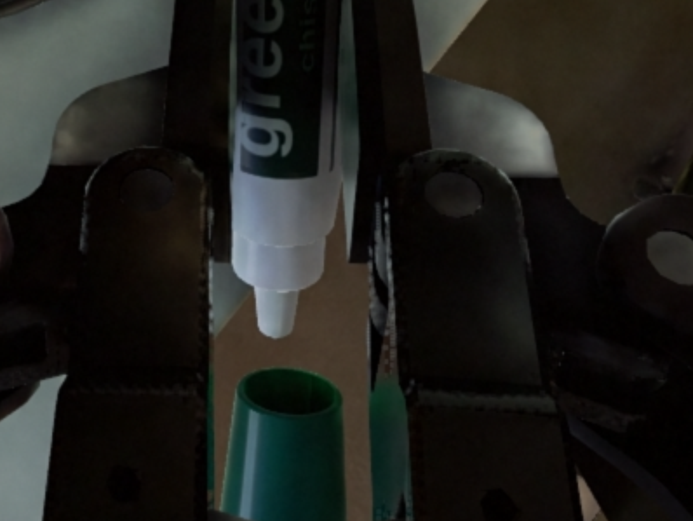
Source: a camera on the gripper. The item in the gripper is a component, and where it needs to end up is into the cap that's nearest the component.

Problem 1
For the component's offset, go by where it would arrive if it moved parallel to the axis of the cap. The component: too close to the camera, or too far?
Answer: Too far

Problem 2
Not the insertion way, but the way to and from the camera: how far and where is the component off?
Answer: 5.0 mm too far from the camera

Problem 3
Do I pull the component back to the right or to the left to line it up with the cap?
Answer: right

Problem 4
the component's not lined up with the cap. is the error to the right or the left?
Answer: to the left

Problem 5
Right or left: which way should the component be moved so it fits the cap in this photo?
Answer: right

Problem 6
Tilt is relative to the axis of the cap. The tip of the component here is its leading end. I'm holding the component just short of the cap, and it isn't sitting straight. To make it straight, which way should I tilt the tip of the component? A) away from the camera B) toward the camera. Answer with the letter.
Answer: B

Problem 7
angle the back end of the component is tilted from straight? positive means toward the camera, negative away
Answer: +11°

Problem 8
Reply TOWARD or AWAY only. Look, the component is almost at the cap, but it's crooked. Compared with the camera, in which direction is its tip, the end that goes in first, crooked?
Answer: AWAY
